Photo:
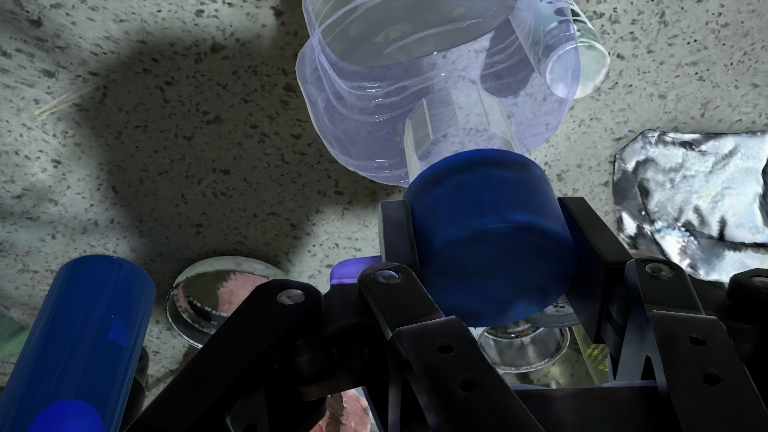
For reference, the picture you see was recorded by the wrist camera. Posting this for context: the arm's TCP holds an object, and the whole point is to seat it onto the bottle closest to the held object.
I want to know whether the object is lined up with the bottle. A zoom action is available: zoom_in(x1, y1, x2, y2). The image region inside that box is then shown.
zoom_in(290, 0, 630, 340)
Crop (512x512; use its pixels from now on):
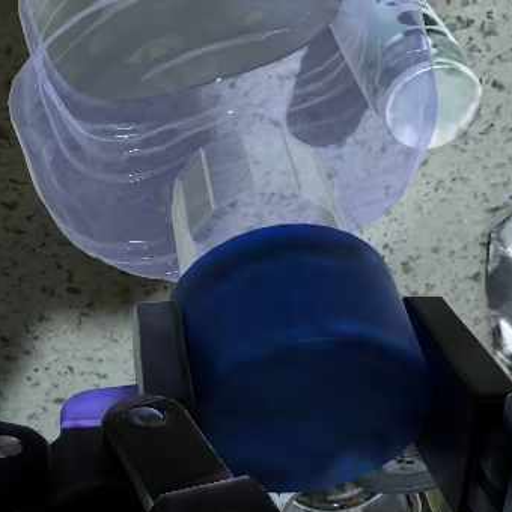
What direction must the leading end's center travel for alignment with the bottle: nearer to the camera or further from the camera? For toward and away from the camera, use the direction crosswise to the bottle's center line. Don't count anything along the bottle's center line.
Further
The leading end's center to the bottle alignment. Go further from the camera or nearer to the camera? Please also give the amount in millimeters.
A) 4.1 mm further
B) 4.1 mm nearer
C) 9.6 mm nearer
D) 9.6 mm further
D
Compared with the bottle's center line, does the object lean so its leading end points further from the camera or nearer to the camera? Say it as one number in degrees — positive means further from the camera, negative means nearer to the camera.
-6
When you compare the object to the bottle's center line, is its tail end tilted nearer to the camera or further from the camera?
Further
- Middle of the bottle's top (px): (265, 258)
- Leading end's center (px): (277, 307)
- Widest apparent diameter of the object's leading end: 232 px
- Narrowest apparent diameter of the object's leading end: 156 px
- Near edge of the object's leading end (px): (256, 224)
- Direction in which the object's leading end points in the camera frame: [-0.08, -0.73, 0.68]
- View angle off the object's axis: 48°
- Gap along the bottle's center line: 26.7 mm
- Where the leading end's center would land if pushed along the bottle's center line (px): (256, 222)
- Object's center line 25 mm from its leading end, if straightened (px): (303, 407)
